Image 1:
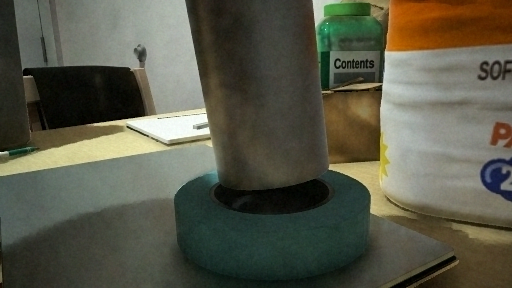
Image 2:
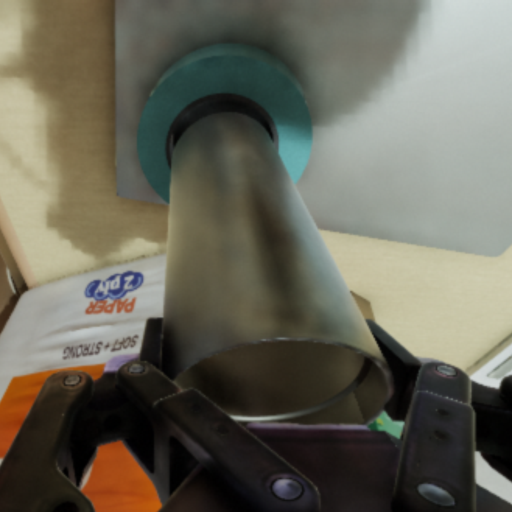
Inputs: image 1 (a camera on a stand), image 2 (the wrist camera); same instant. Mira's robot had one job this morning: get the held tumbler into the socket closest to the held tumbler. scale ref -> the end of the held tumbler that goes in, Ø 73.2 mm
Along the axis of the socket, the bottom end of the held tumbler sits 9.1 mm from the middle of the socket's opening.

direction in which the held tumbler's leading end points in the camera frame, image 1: [0.15, 0.98, 0.15]
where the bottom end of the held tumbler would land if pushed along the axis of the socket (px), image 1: (274, 187)
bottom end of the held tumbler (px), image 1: (274, 174)
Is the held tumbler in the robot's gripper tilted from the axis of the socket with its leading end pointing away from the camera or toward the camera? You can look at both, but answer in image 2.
away
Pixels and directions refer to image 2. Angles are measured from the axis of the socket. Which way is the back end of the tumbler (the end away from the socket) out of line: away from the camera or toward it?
Toward it
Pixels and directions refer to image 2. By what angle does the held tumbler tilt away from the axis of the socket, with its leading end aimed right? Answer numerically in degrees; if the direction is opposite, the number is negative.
-7.7
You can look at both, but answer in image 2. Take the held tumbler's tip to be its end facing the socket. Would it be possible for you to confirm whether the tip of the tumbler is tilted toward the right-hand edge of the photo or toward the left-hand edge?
It is tilted toward the left-hand edge.
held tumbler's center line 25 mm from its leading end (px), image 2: (225, 180)
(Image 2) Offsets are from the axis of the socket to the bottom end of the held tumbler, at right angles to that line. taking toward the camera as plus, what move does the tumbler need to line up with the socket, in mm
+4.0 mm
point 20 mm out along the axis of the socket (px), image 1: (270, 160)
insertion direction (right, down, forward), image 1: [0.03, 0.97, 0.23]
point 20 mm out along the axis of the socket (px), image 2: (219, 165)
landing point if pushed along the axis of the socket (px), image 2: (222, 156)
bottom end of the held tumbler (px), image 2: (221, 163)
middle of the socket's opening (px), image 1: (271, 189)
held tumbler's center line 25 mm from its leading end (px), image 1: (268, 137)
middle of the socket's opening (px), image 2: (220, 151)
